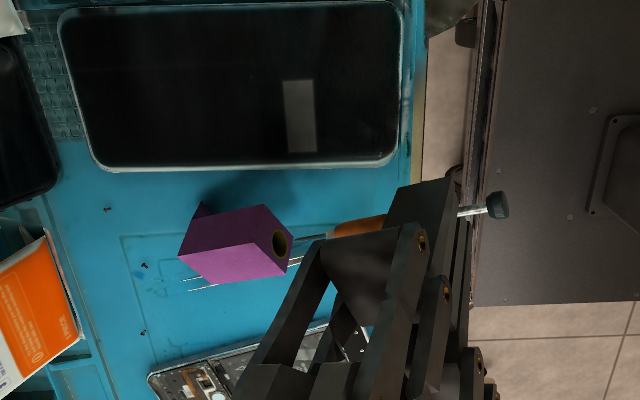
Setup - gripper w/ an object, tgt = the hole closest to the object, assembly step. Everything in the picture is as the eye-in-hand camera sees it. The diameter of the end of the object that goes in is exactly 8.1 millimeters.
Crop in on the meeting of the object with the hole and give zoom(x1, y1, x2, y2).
zoom(240, 200, 360, 320)
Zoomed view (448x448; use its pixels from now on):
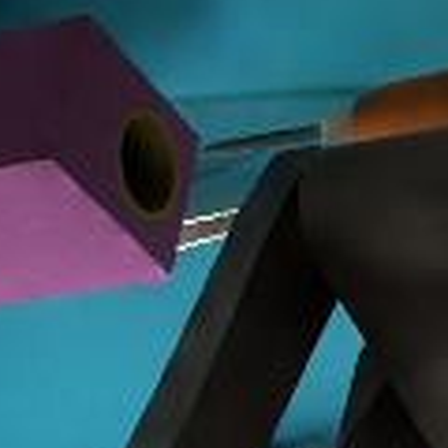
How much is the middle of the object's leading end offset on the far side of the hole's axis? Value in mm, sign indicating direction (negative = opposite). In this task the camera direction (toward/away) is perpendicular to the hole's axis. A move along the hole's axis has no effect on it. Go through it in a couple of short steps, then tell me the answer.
Leading end at [200, 152], hole at [148, 164]
Gap along the axis ≈ 8.3 mm
Pushed straight in, it lands at [147, 161]
Its miss has a component of 0.2 px nearer to the camera
Scale that way ≈ 4.0 px/mm
Offset = 0.2 / 4.0 = 0.0 mm
=> 0.0
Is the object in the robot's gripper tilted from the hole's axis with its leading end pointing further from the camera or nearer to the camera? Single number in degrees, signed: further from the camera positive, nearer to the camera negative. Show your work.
Leading end at [200, 152]
30 mm back along its center line: [398, 117]
If it were straight, that would be at [408, 115]
The difference has a component of 9.9 px nearer to the camera
At about 3.24 px/mm, that's 9.9 / 3.24 = 3.1 mm
Its back end leans asin(3.1 / 30) = 6° that way, so its leading end points further from the camera
=> 6
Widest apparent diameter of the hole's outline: 97 px
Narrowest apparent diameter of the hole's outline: 51 px
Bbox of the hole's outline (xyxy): [120, 116, 173, 212]
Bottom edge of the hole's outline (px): [156, 212]
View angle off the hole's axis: 58 degrees
